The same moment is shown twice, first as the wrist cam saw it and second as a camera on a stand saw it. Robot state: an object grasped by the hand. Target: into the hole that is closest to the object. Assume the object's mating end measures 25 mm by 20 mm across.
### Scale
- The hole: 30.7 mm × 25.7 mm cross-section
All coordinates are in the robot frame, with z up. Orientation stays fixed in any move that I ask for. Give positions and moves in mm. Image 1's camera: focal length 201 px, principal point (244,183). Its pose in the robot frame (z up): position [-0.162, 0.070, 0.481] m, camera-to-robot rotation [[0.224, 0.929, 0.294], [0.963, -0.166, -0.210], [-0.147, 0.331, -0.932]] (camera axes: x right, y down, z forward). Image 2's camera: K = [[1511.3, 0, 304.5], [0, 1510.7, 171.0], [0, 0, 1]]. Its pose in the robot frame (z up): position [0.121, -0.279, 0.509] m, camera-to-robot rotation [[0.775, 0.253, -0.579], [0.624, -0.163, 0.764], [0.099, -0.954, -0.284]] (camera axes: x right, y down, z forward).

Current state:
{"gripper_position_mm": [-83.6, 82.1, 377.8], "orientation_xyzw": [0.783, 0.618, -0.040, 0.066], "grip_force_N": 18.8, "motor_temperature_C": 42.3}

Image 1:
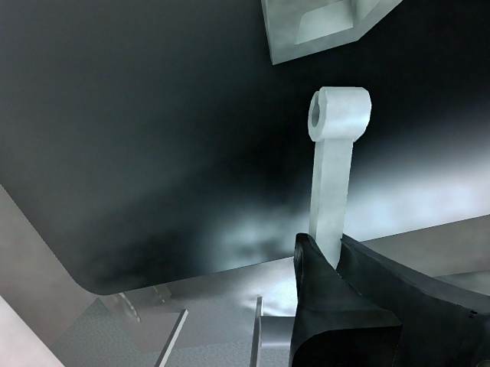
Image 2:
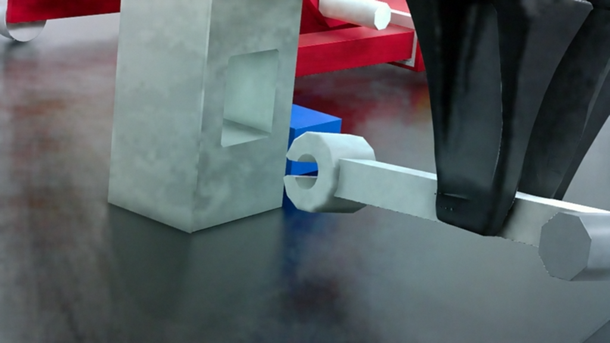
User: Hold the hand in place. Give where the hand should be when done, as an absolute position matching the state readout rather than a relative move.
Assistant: [-83.6, 82.1, 377.8]

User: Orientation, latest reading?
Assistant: [0.783, 0.618, -0.040, 0.066]

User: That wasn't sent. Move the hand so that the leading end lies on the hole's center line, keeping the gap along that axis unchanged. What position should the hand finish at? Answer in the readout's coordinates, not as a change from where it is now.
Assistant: [-83.6, 77.2, 396.9]
